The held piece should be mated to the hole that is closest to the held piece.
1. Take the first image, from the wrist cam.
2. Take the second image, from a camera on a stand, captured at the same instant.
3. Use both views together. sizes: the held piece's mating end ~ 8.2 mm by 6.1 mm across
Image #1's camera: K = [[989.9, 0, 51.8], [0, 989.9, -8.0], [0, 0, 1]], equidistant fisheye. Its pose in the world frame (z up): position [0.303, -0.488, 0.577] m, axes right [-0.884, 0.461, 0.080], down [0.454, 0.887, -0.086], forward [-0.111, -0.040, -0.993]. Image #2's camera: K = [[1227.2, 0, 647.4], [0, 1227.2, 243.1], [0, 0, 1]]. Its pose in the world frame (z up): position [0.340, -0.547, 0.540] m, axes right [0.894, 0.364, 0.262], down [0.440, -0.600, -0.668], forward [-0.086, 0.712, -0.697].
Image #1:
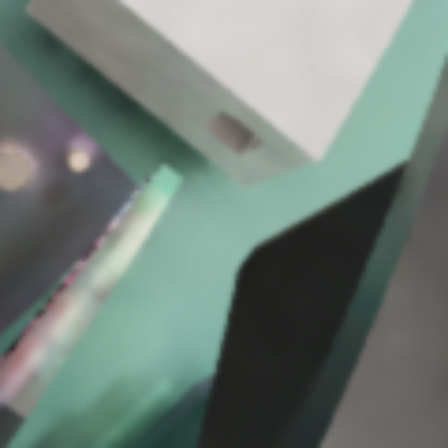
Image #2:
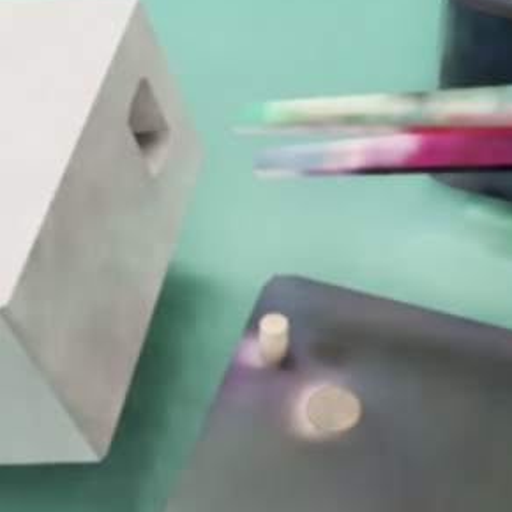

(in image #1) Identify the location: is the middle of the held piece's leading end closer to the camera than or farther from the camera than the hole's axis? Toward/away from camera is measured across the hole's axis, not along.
closer

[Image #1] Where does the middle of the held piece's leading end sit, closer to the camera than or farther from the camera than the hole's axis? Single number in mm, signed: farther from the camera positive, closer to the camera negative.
-2.9

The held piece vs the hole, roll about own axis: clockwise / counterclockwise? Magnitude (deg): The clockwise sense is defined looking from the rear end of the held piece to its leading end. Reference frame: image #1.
5° counterclockwise

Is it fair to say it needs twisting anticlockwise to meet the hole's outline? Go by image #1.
No

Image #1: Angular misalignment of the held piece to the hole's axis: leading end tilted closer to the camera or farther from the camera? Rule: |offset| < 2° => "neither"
neither

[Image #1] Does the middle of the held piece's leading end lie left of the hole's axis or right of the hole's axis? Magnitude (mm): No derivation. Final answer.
4.4 mm left

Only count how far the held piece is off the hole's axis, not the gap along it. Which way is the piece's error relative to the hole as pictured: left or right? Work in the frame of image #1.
Left

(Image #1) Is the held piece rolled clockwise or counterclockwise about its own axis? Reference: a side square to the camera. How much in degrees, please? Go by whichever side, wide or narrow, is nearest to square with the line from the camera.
Can't tell exactly from this view: probably between 17° clockwise and 12° counterclockwise. I'd look again from closer, or from another side.
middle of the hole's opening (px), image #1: (232, 134)
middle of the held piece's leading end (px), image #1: (164, 177)
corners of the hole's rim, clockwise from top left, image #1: (199, 124), (225, 110), (267, 143), (238, 156)
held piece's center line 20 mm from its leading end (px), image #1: (80, 297)
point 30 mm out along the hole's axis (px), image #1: (113, 306)
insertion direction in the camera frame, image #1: [0.58, -0.71, 0.40]
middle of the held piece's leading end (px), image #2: (245, 141)
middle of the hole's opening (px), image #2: (149, 127)
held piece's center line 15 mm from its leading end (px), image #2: (386, 133)
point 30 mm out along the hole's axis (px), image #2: (422, 117)
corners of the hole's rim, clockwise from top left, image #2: (143, 70), (172, 135), (155, 182), (125, 117)
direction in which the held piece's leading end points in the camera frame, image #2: [-1.00, 0.05, 0.03]
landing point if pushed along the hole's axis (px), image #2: (131, 145)
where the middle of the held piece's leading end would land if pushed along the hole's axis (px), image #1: (211, 109)
